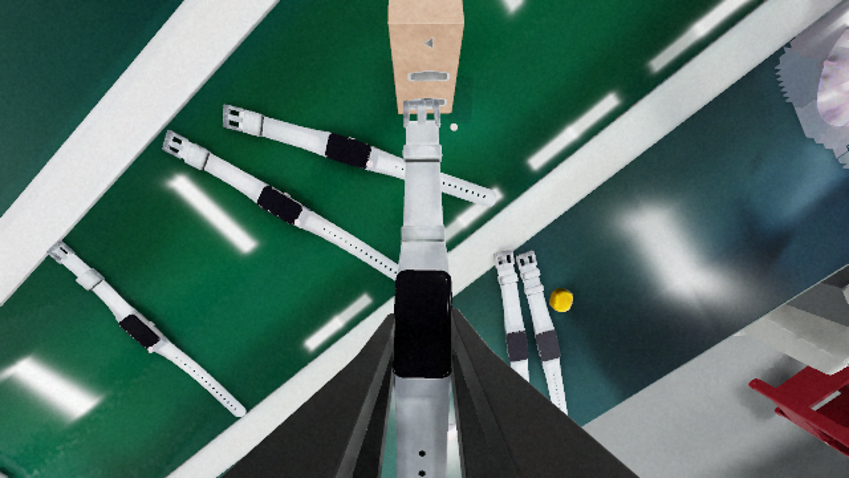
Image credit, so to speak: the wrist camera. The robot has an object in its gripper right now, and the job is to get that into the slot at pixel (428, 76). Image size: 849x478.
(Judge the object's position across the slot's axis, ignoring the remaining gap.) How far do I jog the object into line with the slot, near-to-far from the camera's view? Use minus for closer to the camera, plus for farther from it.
+10.9 mm
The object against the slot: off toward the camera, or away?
toward the camera
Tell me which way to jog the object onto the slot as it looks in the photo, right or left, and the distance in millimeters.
Right, 5.0 millimeters
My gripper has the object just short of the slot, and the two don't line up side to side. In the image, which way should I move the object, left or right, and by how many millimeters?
Right, 5.0 mm
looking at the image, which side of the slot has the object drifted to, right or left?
left
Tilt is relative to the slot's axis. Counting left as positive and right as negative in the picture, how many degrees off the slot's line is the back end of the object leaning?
2°
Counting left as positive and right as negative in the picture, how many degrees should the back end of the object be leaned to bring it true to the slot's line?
-2°
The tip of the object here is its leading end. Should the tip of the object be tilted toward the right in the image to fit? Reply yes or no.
no
